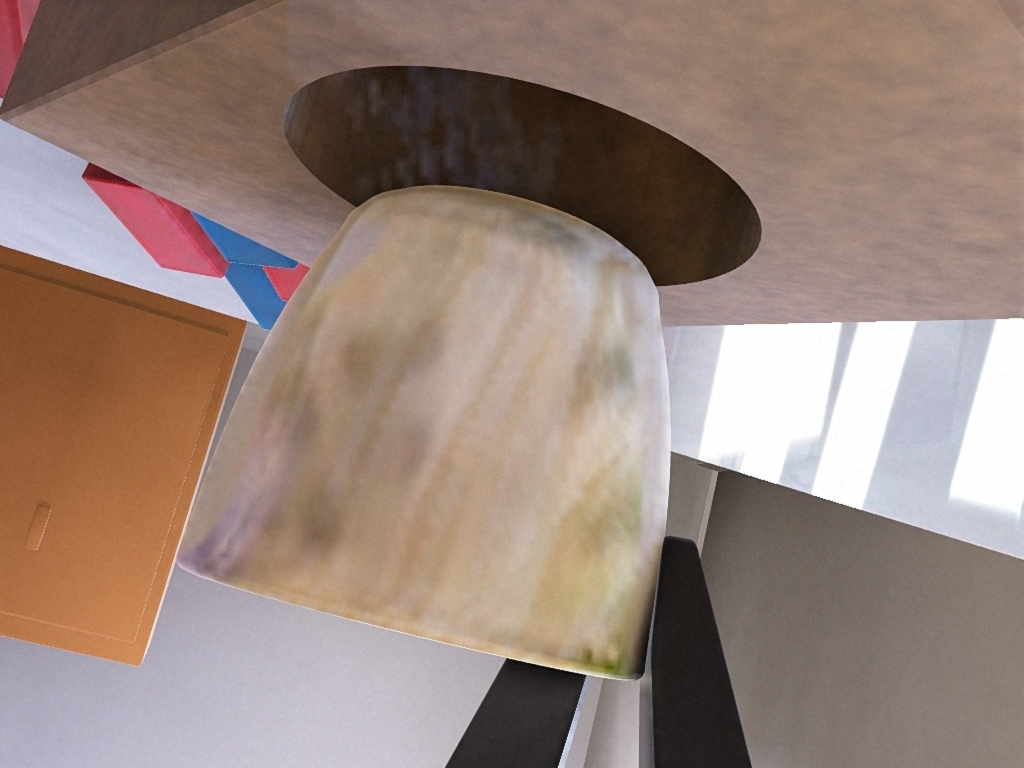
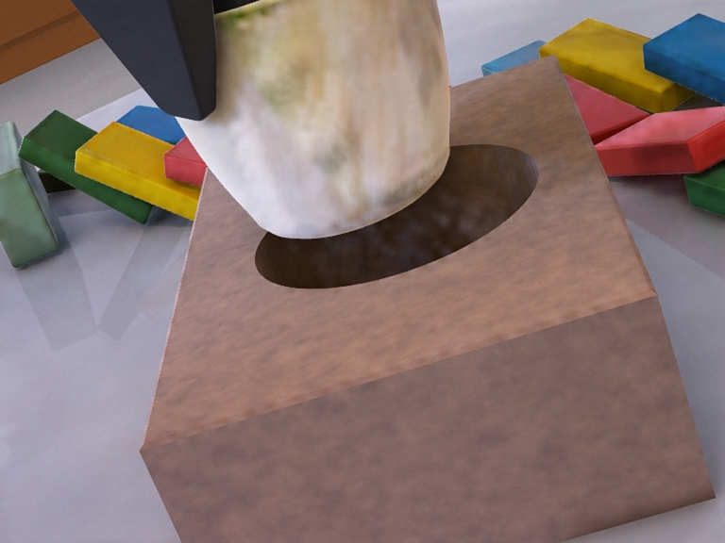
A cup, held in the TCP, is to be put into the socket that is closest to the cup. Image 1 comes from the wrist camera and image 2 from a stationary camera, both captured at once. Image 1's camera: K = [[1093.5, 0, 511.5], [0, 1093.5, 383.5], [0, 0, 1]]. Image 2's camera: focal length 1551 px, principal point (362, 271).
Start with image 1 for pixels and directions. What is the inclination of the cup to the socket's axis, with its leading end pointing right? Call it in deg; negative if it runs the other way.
0
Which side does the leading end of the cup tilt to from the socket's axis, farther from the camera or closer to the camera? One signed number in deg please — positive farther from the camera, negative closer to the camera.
-1
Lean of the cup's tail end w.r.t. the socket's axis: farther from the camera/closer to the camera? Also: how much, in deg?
farther, 1°
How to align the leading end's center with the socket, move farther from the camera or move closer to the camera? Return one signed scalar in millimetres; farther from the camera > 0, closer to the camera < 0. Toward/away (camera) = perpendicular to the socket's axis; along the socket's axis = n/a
-10.5
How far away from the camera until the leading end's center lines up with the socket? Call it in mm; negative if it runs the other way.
-10.5
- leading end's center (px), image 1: (509, 238)
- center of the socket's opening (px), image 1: (519, 196)
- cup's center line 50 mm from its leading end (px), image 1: (410, 620)
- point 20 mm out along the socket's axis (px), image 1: (478, 351)
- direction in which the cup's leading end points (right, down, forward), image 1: [0.24, -0.95, 0.19]
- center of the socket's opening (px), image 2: (394, 212)
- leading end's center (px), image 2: (358, 199)
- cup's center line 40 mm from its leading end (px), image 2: (287, 15)
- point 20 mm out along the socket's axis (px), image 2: (361, 120)
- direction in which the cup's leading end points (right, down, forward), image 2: [0.33, 0.86, 0.38]
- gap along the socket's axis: 1.9 mm
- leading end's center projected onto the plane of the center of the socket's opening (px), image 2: (361, 207)
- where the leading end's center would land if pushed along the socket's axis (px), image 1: (512, 225)
